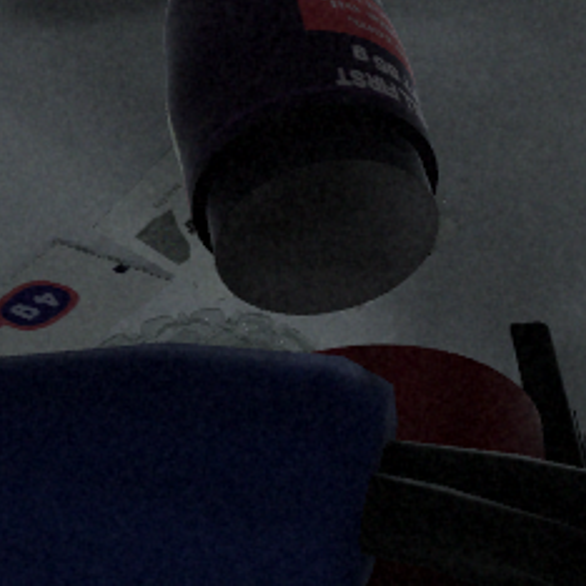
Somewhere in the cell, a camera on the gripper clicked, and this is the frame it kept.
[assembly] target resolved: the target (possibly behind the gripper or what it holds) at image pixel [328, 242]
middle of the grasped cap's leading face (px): (369, 447)
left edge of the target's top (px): (216, 271)
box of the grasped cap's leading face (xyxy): [196, 343, 541, 532]
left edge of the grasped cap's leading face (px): (200, 468)
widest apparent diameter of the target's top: 228 px
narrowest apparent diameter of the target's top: 146 px
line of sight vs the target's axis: 50°
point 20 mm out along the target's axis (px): (351, 328)
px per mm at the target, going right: 5.5
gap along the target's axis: 50.9 mm
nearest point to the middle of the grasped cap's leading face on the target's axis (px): (392, 486)
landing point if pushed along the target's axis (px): (306, 198)

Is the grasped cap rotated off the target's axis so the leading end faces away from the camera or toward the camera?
away

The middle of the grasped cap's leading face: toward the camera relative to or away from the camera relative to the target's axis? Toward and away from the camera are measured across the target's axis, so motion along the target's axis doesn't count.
toward

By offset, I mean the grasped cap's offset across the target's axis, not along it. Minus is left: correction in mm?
1.9 mm

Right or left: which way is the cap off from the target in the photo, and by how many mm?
Left, 1.9 mm
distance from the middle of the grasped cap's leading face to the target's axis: 13.2 mm
